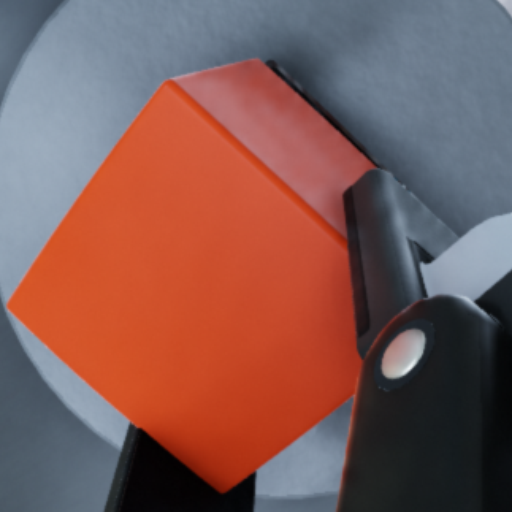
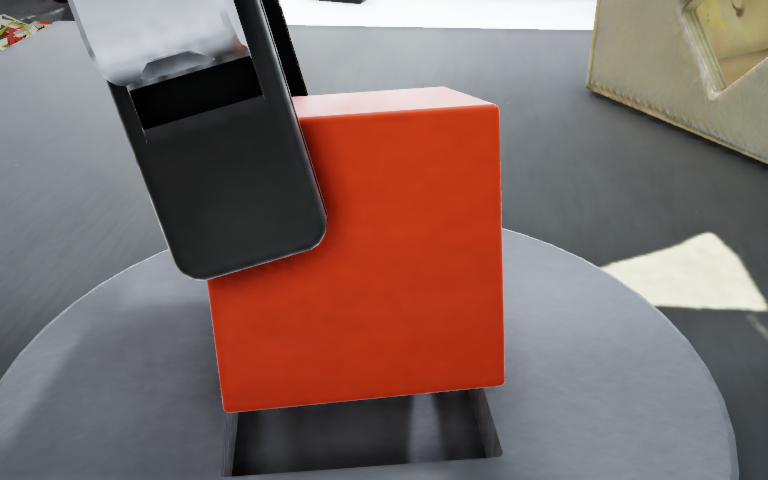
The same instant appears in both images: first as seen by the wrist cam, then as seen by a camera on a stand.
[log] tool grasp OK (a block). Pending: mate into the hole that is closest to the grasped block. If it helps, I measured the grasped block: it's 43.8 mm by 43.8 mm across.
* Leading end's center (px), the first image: (268, 217)
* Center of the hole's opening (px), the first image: (273, 215)
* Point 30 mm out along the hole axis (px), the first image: (262, 234)
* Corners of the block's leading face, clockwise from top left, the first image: (256, 55), (430, 217), (279, 356), (124, 217)
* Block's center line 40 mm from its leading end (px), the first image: (202, 308)
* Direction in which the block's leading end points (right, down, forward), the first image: [0.17, -0.31, 0.94]
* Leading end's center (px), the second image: (358, 346)
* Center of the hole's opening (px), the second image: (355, 373)
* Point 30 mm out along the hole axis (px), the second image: (350, 232)
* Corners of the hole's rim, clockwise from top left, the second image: (240, 310), (456, 297), (504, 456), (218, 477)
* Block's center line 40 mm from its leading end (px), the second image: (341, 125)
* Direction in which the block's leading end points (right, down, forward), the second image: [0.06, 0.96, 0.26]
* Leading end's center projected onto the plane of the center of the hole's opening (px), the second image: (358, 372)
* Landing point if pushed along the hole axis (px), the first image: (270, 214)
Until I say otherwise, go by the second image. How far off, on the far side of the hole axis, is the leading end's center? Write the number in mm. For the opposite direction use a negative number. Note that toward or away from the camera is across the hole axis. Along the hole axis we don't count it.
0.4
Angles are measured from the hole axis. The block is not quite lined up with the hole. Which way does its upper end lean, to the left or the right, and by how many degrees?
To the left, 2°
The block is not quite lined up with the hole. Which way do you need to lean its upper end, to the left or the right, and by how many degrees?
To the right, 2°
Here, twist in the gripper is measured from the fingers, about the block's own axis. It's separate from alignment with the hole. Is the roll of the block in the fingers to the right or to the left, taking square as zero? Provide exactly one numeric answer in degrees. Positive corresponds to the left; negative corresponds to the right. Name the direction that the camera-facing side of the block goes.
-1
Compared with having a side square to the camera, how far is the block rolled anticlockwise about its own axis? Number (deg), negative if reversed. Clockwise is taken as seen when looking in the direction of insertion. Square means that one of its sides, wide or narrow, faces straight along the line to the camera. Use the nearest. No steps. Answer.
2
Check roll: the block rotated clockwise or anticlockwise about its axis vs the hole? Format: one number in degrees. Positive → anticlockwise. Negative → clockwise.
1
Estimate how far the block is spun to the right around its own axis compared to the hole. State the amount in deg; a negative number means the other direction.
1
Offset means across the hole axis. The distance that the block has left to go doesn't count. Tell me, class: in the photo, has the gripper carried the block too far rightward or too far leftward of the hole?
It has carried it too far rightward.
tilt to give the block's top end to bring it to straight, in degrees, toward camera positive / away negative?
+15°
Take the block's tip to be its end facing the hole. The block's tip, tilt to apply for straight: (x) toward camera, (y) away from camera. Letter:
y
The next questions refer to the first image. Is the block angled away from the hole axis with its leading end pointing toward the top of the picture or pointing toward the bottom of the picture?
Up
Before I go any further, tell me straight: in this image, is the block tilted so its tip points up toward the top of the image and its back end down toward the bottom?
Yes
